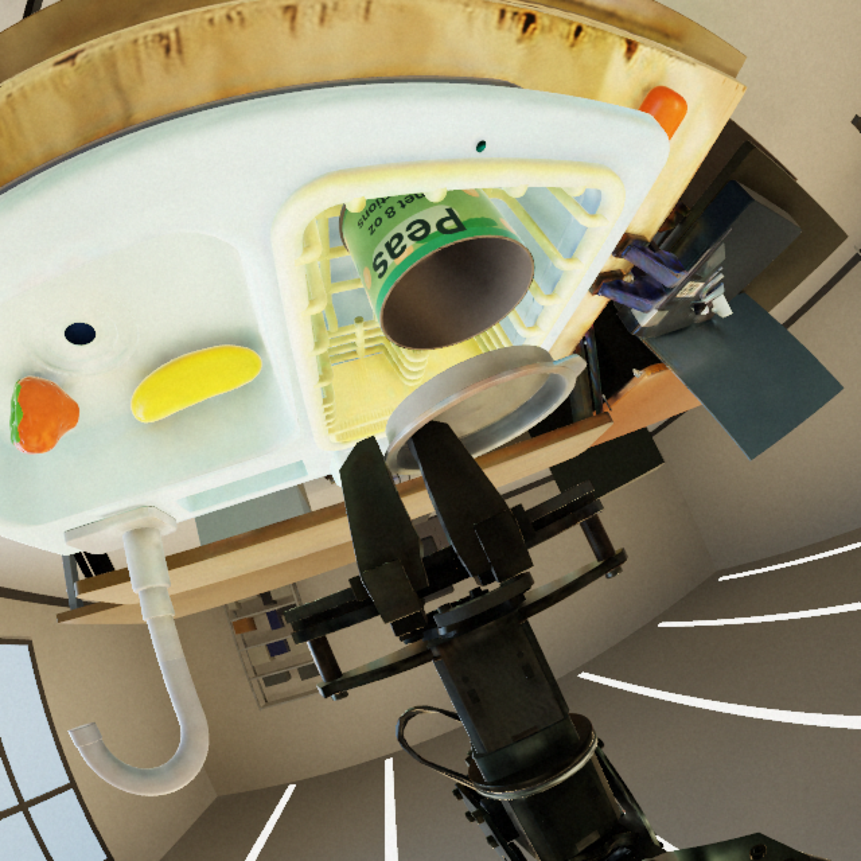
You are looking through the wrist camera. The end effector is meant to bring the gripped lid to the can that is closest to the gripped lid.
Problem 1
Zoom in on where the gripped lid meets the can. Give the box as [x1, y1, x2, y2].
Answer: [240, 150, 630, 540]
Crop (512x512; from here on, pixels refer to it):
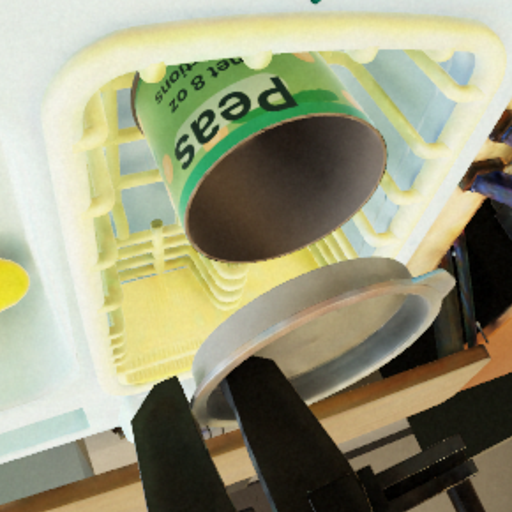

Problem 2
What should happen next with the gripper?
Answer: Move the gripped lid 12.9 mm to the right and 7.3 mm further from the camera. Then push it straight in.
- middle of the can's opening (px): (289, 196)
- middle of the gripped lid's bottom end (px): (303, 329)
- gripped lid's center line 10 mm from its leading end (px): (321, 364)
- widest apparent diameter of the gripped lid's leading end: 240 px
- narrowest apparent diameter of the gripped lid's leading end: 86 px
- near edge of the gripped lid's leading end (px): (274, 285)
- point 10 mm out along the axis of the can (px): (304, 222)
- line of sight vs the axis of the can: 56 degrees
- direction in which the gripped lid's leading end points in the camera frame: [-0.39, -0.86, 0.33]
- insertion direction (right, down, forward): [-0.37, -0.87, 0.34]
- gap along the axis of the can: 41.4 mm
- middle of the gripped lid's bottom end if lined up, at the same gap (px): (354, 315)
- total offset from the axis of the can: 14.8 mm
